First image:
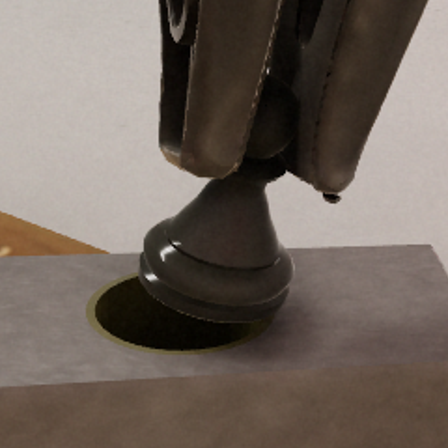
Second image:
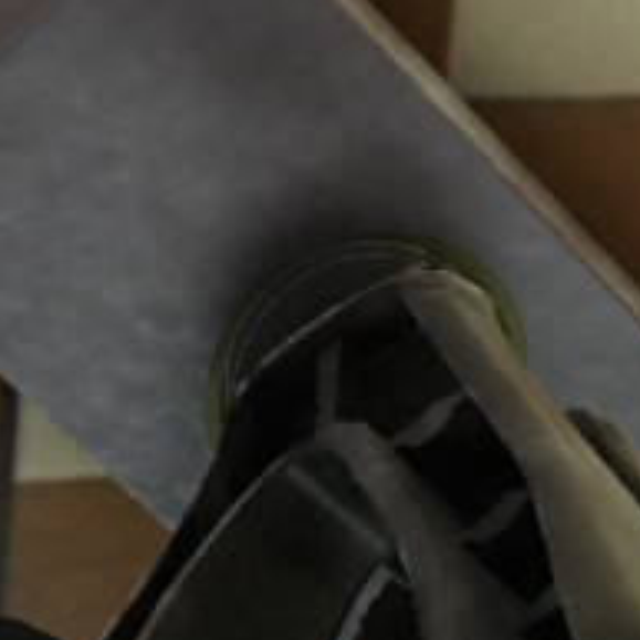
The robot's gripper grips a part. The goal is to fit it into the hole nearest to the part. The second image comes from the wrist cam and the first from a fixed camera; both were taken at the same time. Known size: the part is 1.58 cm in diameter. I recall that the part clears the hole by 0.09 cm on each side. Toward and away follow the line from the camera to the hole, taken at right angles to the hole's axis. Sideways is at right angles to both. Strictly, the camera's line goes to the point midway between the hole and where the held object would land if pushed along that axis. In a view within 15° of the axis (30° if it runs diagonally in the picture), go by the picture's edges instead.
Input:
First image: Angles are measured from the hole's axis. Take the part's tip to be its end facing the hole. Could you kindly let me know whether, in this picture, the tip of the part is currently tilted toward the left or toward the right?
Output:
The tip is tilted toward the left.
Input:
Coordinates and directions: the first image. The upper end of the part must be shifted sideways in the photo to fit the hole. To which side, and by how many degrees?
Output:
Left, 10°
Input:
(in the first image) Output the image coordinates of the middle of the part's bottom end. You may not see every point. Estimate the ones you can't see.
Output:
[212, 285]
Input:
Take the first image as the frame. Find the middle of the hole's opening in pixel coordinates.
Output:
[181, 308]
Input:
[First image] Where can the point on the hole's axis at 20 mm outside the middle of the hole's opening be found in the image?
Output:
[191, 131]
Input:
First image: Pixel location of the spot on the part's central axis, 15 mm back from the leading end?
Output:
[246, 156]
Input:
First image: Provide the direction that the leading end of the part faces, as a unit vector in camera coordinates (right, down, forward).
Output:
[-0.29, 0.92, 0.27]
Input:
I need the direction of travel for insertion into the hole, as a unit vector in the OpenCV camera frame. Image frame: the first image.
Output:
[-0.11, 0.95, 0.29]
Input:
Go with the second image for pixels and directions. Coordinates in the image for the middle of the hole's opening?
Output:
[368, 385]
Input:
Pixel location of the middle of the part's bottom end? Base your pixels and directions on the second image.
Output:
[360, 372]
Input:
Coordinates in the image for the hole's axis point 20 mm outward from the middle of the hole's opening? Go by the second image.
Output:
[475, 573]
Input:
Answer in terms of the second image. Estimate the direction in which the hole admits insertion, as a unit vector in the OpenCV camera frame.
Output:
[-0.28, -0.33, 0.90]
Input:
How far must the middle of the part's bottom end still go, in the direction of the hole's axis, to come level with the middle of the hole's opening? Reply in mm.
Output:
3 mm
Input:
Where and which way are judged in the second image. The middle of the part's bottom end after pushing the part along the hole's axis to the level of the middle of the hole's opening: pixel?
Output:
[346, 347]
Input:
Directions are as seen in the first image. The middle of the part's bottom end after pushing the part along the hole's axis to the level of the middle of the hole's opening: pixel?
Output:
[210, 310]
